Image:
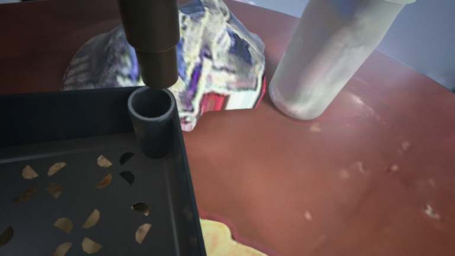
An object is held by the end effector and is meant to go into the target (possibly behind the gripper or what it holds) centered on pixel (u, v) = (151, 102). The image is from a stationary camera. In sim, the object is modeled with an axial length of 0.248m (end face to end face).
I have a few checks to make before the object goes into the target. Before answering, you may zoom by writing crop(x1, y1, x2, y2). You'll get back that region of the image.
crop(110, 20, 240, 150)
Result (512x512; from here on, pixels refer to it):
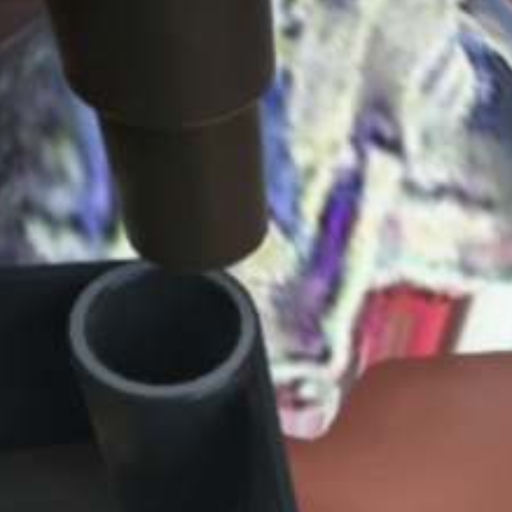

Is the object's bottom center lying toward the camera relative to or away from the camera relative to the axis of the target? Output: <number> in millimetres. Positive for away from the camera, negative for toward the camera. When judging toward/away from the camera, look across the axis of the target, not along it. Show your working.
Bottom at (198, 228), target at (164, 324)
Gap along the axis ≈ 5.7 mm
Pushed straight in, it lands at (201, 268)
Its miss has a component of 54.1 px away from the camera
Scale that way ≈ 7.71 px/mm
Offset = 54.1 / 7.71 = 7.0 mm
Answer: 7.0

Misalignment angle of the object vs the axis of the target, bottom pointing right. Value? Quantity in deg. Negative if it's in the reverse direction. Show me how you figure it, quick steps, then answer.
Bottom at (198, 228)
20 mm back along its center line: (167, 35)
If it were straight, that would be at (187, 47)
The difference has a component of 18.9 px left
At about 13.12 px/mm, that's 18.9 / 13.12 = 1.4 mm
Its rear end leans asin(1.4 / 20) = 4° that way, so its bottom points right
Answer: 4

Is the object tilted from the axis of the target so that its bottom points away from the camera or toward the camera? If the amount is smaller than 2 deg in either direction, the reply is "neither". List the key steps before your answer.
If it were straight, the object would be seen about 44° from end-on
It's seen about 49° from end-on
Its rear end leans 49 - 44 = 5° away from the camera, so its bottom points toward the camera
Answer: toward
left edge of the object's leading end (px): (125, 233)
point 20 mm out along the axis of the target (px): (145, 165)
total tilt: 6 deg
